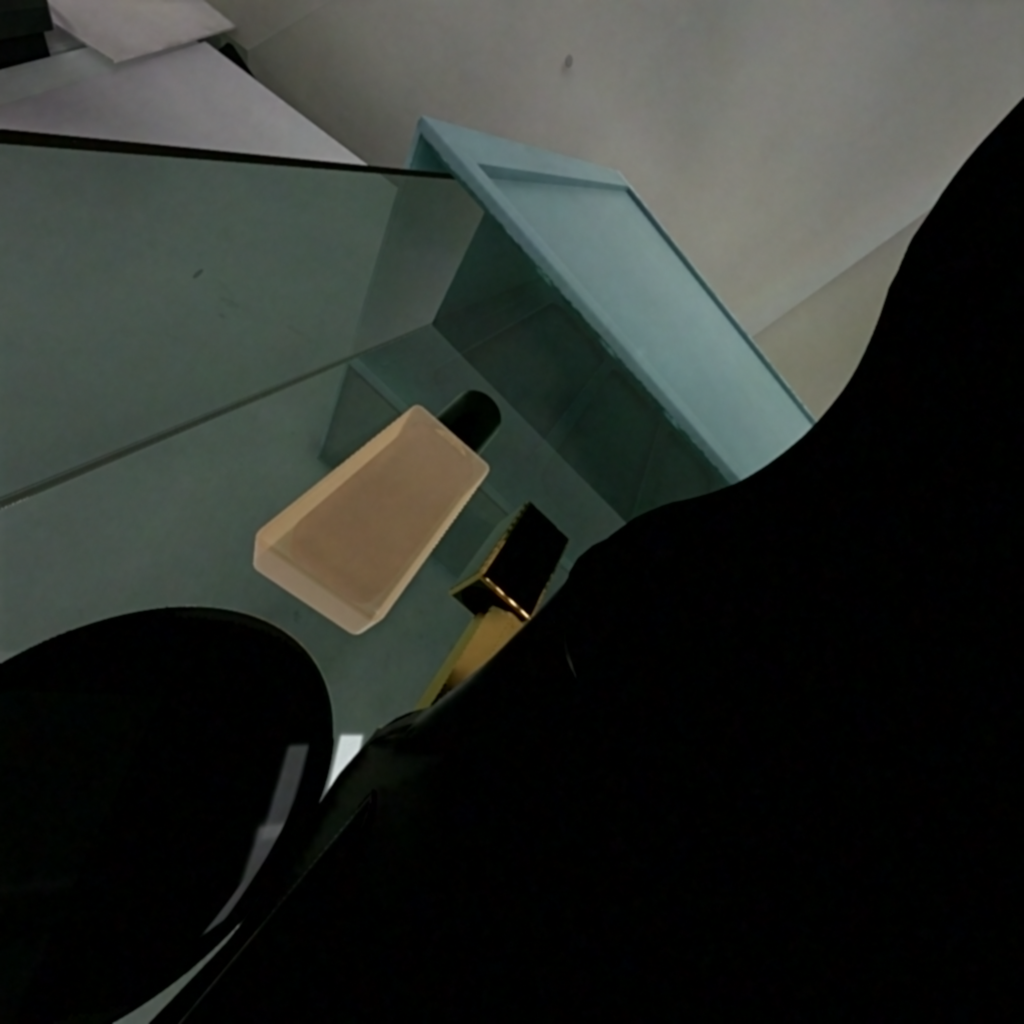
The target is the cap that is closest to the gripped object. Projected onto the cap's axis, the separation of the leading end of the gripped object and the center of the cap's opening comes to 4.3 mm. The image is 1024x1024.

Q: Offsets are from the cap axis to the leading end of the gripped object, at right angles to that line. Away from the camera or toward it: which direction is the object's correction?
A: Away from the camera.

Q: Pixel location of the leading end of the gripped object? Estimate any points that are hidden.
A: x=502, y=625

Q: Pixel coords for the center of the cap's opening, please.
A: x=487, y=607

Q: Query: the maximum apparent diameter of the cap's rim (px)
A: 59 px

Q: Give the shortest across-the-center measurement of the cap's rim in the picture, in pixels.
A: 28 px

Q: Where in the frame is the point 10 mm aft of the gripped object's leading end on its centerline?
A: x=486, y=653

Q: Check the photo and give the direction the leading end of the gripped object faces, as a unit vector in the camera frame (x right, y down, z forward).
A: [0.43, -0.57, 0.70]

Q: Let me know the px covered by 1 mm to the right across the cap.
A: 3.1

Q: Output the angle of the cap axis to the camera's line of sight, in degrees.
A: 62.1 degrees

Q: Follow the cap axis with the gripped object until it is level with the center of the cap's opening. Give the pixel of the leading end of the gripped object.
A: x=508, y=613

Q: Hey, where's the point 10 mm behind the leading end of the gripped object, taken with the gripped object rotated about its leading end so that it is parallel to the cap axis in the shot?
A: x=487, y=654
